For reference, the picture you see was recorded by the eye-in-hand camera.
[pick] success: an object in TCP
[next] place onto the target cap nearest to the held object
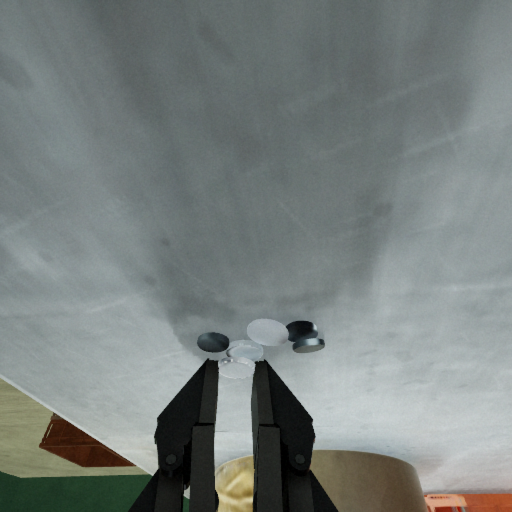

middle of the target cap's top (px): (244, 354)

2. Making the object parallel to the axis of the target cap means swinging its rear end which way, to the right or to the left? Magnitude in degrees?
right, 0.9°

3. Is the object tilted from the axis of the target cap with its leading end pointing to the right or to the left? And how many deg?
right, 0.9°
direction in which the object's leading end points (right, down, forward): [0.03, -0.71, 0.70]
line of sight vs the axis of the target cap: 62.6°

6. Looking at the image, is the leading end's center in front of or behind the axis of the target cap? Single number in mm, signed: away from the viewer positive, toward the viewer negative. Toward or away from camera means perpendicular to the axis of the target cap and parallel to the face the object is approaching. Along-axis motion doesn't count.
1.8

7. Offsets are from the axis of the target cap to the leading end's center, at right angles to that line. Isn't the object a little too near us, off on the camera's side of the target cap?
No
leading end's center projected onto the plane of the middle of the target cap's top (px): (237, 355)
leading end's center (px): (236, 365)

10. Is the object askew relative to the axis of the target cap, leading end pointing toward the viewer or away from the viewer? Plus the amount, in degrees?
away, 0.2°
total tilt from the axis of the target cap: 0.9°
